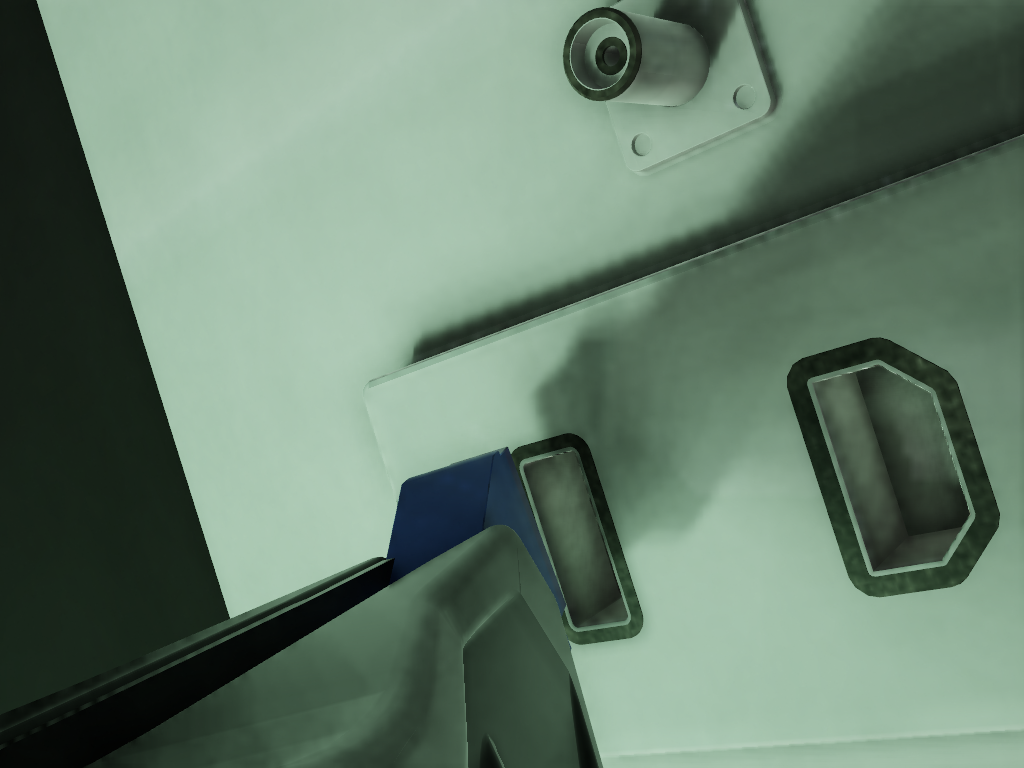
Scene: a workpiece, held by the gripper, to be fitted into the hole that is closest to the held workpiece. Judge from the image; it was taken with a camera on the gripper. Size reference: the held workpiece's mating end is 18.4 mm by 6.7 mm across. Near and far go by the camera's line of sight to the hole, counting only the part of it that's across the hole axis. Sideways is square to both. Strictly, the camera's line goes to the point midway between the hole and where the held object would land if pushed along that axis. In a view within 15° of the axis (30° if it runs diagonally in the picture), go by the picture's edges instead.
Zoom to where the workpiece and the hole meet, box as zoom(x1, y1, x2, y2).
zoom(330, 350, 730, 750)
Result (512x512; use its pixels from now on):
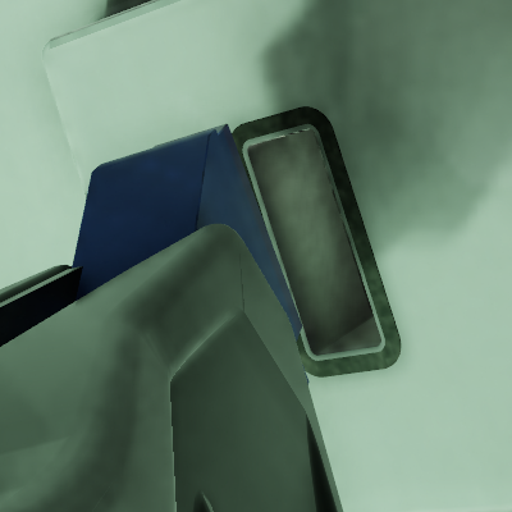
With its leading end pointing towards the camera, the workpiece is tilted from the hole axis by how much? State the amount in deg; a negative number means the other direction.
-21
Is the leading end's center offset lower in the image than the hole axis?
no
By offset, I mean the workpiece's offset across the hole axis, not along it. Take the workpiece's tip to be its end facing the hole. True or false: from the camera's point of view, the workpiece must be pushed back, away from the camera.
False
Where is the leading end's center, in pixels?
(228,236)
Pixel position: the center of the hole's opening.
(311,243)
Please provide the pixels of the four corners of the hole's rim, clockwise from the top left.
(246,147), (309,130), (378,342), (312,353)
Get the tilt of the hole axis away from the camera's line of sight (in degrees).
37 deg
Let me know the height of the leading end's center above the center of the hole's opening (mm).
9 mm
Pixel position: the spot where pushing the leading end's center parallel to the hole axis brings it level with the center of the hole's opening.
(284,209)
